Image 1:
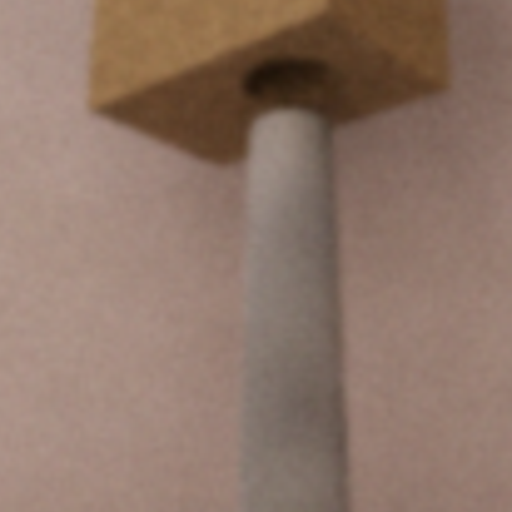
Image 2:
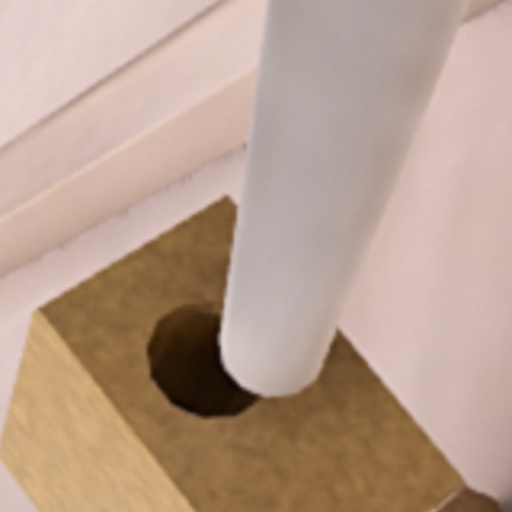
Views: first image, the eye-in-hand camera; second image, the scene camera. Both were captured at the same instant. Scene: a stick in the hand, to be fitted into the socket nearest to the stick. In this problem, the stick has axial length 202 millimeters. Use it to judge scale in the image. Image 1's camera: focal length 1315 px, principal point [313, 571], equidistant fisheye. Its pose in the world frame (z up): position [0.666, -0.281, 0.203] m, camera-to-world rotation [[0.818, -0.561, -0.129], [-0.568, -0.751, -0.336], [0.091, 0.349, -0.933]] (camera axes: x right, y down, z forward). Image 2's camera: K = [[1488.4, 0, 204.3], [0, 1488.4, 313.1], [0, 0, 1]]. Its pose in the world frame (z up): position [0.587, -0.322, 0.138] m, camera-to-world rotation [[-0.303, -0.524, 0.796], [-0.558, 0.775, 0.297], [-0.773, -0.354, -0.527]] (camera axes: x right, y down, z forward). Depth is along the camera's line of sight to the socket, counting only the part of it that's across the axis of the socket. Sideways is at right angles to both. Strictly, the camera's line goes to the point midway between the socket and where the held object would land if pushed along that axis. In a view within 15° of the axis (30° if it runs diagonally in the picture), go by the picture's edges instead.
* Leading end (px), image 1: [291, 131]
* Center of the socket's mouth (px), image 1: [293, 82]
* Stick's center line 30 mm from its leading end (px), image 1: [294, 419]
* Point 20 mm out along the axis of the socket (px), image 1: [293, 279]
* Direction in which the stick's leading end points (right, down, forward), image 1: [-0.01, -0.97, 0.25]
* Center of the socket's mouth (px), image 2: [210, 359]
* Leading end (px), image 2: [272, 348]
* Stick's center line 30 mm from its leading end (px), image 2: [333, 124]
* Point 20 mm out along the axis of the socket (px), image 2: [276, 233]
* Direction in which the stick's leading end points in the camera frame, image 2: [-0.07, 0.45, 0.89]
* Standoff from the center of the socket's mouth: 3.3 mm
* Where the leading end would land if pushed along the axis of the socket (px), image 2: [261, 366]
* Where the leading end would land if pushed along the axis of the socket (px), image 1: [291, 101]
